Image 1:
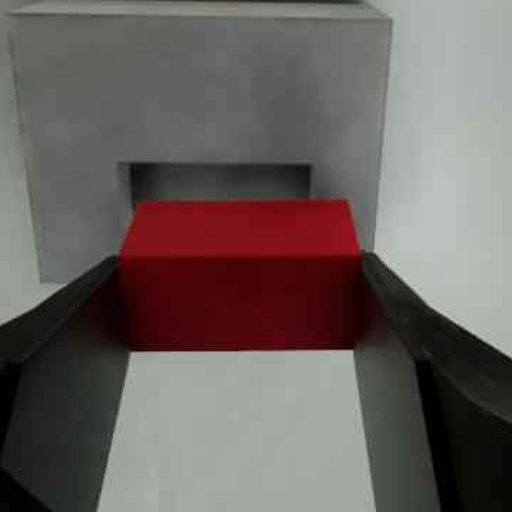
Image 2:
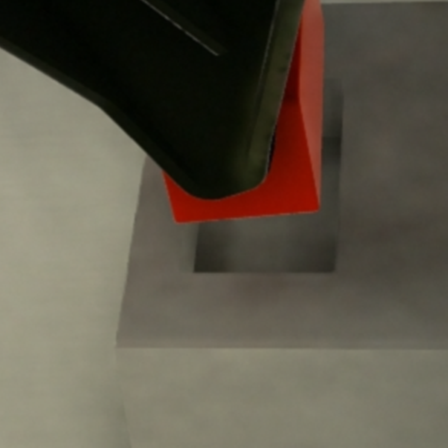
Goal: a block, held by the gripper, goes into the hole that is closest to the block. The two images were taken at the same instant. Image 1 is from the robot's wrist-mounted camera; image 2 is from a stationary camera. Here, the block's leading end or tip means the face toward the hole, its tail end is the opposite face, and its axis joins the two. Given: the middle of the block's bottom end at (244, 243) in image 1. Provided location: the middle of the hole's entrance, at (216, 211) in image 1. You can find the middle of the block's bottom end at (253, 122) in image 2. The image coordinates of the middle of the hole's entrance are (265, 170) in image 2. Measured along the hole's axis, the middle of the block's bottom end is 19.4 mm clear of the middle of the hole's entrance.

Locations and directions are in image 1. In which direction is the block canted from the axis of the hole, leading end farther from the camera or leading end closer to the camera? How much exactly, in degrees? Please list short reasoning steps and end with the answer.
Leading end at (244, 243)
20 mm back along its center line: (242, 291)
If it were straight, that would be at (242, 284)
The difference has a component of 7.0 px farther from the camera
At about 4.03 px/mm, that's 7.0 / 4.03 = 1.7 mm
Its tail end leans asin(1.7 / 20) = 5° that way, so its leading end points closer to the camera
Answer: Closer, 5°

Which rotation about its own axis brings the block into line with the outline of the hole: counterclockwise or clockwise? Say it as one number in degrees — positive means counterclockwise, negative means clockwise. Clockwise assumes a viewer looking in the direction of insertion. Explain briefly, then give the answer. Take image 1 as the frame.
Across its leading end, its midline runs from (143, 244) to (346, 243)
Matched to the hole, that would run from (143, 242) to (346, 245)
So it's rolled about 1° counterclockwise
Answer: -1

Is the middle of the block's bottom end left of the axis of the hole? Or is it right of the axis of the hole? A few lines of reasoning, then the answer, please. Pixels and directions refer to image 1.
Leading end at (244, 243), hole at (216, 211)
Gap along the axis ≈ 19.4 mm
Pushed straight in, it lands at (247, 212)
Its miss has a component of 30.2 px right
Scale that way ≈ 3.64 px/mm
Offset = 30.2 / 3.64 = 8.3 mm
Answer: Right
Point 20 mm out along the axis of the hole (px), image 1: (211, 243)
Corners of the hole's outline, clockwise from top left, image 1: (116, 161), (315, 164), (311, 257), (123, 255)
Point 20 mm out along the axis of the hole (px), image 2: (258, 89)
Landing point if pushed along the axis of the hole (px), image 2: (260, 201)

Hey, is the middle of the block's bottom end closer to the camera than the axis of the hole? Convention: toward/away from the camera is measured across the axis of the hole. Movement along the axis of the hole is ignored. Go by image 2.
Yes

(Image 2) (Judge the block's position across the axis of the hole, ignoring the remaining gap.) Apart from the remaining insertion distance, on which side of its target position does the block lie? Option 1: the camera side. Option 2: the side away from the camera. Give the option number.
1
